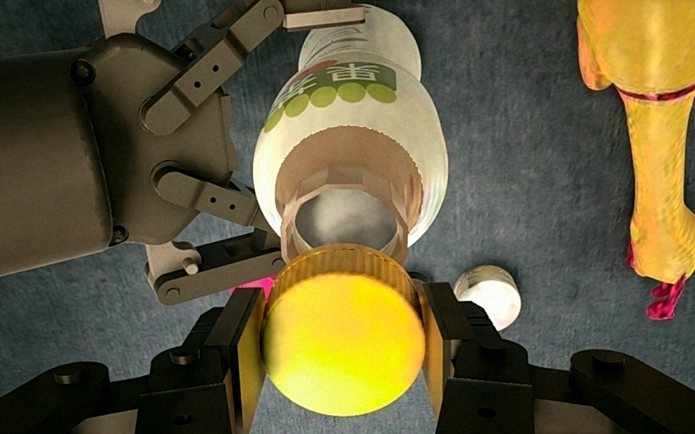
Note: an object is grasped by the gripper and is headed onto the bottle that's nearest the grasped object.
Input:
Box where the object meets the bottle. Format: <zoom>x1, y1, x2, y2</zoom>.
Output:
<zoom>170, 124, 480, 434</zoom>
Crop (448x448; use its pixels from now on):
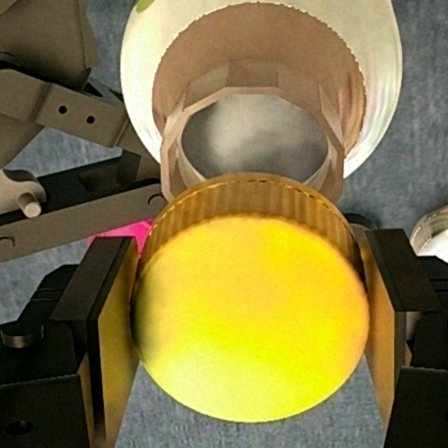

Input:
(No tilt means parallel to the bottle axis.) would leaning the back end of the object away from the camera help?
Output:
yes

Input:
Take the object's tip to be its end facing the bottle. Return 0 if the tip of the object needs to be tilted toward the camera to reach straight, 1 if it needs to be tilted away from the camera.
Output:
0

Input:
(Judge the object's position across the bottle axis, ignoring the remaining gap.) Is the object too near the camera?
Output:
No

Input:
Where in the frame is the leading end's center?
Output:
[250, 273]

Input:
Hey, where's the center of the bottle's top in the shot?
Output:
[252, 171]

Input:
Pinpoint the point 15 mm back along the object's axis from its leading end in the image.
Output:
[249, 319]

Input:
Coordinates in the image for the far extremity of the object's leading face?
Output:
[247, 367]

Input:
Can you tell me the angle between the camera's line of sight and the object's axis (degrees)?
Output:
29 deg

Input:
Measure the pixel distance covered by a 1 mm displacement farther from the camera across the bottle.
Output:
4.9

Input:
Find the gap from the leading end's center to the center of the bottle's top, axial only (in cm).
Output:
1.0 cm

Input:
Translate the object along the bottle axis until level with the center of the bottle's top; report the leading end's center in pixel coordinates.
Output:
[252, 243]

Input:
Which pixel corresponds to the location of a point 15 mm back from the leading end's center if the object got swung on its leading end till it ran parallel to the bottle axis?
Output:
[248, 326]
